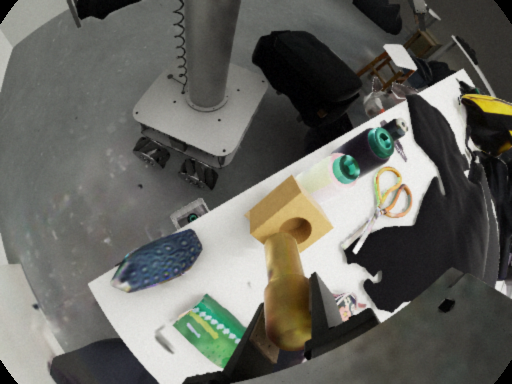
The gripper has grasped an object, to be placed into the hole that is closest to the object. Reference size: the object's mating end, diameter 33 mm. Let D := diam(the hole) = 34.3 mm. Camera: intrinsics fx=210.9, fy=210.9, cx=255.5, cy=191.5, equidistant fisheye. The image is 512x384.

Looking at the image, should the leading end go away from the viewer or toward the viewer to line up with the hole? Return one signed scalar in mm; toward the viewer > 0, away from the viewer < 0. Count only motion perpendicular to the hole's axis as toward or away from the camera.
8.1
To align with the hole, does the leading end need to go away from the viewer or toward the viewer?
toward
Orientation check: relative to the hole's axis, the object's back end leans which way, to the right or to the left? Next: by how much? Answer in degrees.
0°
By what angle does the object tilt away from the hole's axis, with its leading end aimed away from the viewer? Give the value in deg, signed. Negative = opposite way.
11
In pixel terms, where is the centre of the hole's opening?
(295, 231)
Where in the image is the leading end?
(280, 245)
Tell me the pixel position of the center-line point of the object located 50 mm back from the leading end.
(285, 275)
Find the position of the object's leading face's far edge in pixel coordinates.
(284, 258)
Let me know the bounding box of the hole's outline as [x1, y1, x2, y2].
[278, 217, 311, 244]
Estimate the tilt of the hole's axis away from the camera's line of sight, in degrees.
38°
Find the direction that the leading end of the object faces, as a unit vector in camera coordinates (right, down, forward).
[0.02, -0.25, 0.97]
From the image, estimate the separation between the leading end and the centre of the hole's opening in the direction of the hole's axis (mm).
5.5 mm
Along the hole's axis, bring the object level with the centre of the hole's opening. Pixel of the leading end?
(279, 242)
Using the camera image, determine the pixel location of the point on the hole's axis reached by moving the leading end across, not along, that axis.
(296, 235)
